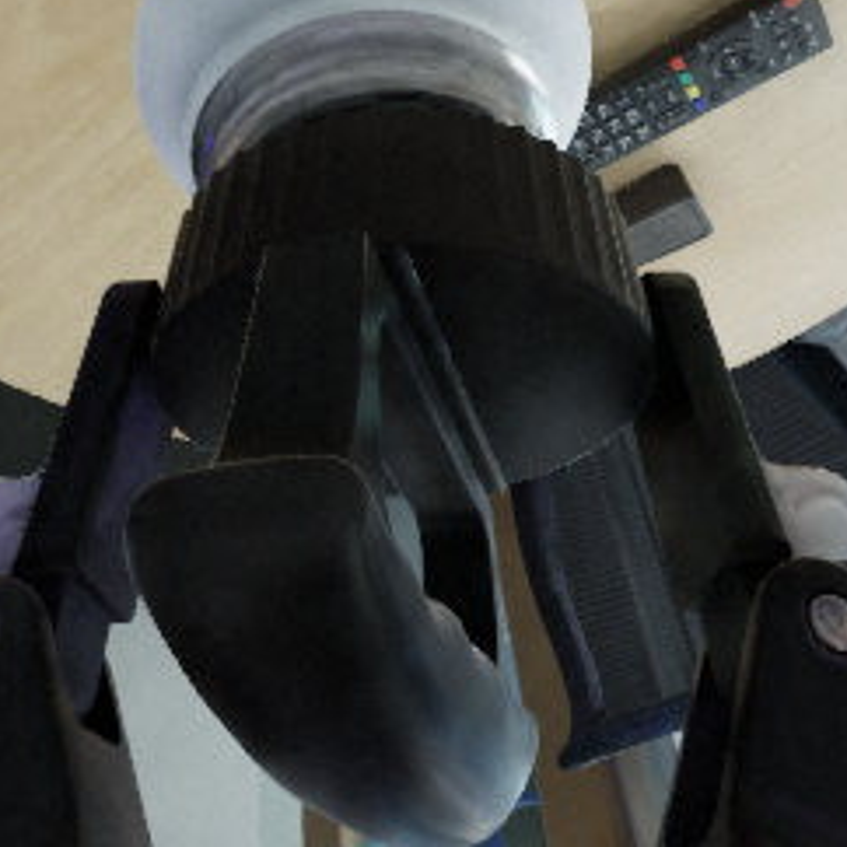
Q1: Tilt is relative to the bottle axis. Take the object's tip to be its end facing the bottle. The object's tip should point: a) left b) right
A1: a
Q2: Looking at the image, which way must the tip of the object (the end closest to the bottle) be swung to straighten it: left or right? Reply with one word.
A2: left
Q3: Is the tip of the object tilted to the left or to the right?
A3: The tip is tilted to the right.
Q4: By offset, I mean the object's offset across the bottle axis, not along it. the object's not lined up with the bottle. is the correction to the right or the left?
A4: to the left
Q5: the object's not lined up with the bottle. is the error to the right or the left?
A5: to the right
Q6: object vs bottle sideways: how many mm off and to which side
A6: 1.9 mm, right
